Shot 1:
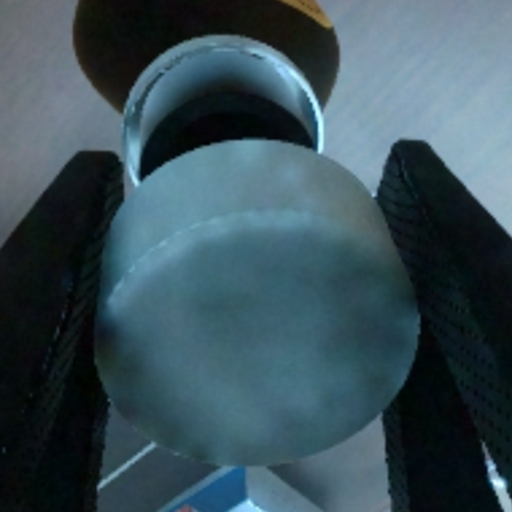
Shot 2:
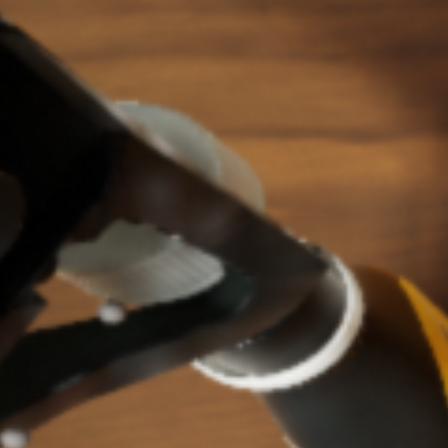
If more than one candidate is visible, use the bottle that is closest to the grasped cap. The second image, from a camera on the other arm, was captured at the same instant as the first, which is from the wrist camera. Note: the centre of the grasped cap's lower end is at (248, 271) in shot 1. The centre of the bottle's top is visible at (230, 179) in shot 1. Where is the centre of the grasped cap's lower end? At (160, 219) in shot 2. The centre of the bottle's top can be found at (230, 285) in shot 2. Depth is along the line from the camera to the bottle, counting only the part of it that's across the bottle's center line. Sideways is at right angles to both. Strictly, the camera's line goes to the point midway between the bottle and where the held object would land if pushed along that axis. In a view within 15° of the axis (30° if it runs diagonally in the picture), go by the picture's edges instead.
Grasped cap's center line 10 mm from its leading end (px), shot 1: (257, 329)
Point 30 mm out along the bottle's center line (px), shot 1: (250, 308)
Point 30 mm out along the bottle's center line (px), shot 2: (134, 220)
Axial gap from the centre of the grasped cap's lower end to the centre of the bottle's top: 27 mm
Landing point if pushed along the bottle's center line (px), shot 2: (242, 276)
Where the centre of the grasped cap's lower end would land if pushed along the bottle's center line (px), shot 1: (230, 163)
